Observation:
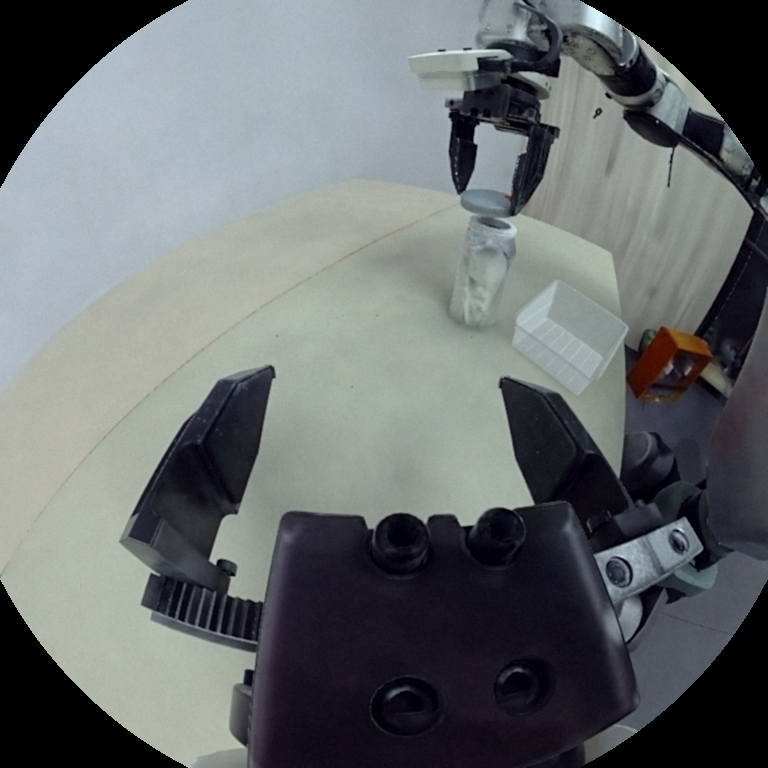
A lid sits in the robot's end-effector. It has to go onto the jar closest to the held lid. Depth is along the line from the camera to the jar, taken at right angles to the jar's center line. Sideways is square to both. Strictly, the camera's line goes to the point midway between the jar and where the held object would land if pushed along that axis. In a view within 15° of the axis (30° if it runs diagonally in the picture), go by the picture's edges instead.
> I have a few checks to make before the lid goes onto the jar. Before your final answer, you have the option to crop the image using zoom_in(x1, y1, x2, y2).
zoom_in(420, 150, 550, 280)
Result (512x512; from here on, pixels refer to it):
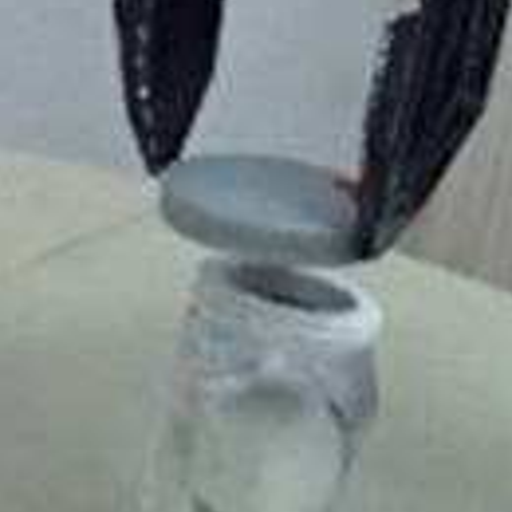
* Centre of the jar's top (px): [289, 284]
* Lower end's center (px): [273, 223]
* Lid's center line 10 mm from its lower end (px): [277, 182]
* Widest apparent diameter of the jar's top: 190 px
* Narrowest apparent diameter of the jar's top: 48 px
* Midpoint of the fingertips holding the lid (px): [265, 214]
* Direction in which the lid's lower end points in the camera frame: [0.10, 0.57, 0.82]
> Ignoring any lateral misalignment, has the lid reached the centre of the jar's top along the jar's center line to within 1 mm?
No
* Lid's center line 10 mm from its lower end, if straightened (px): [280, 181]
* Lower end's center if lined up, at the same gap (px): [301, 221]
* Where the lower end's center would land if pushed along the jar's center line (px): [260, 288]
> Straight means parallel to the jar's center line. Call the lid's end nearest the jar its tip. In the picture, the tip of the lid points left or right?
right
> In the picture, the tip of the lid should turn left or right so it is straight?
left
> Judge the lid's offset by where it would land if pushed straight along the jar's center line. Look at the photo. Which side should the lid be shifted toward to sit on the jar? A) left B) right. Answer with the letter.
B
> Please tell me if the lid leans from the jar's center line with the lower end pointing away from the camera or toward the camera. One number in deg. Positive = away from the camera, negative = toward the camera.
8
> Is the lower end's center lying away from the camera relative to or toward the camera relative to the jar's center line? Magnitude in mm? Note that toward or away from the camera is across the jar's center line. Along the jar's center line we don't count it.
Hard to tell from this view: somewhere between 22.0 mm toward and 7.0 mm toward. I'd look again from closer, or from another side.
